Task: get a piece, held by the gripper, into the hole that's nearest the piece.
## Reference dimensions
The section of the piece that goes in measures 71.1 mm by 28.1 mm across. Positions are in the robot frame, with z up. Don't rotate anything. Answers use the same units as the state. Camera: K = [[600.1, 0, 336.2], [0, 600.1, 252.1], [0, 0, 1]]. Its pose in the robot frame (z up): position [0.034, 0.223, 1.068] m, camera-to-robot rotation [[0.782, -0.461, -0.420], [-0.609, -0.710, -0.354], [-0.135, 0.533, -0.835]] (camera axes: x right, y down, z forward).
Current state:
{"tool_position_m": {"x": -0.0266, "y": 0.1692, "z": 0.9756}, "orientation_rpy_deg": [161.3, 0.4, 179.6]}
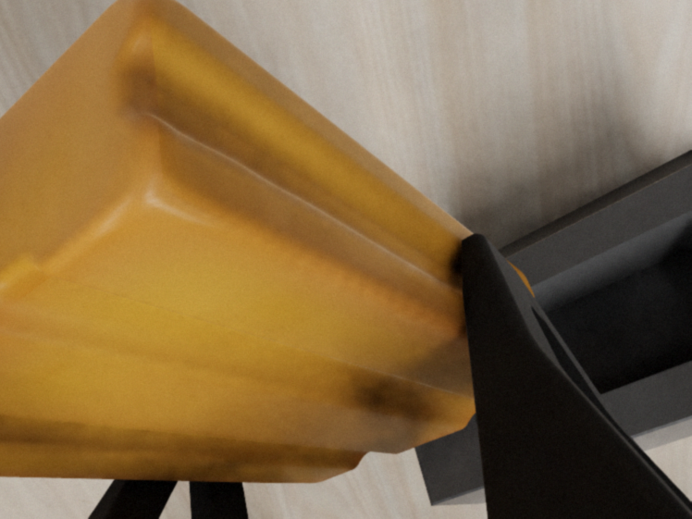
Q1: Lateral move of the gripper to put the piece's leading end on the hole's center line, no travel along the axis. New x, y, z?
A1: {"x": 0.0105, "y": 0.1728, "z": 0.9701}
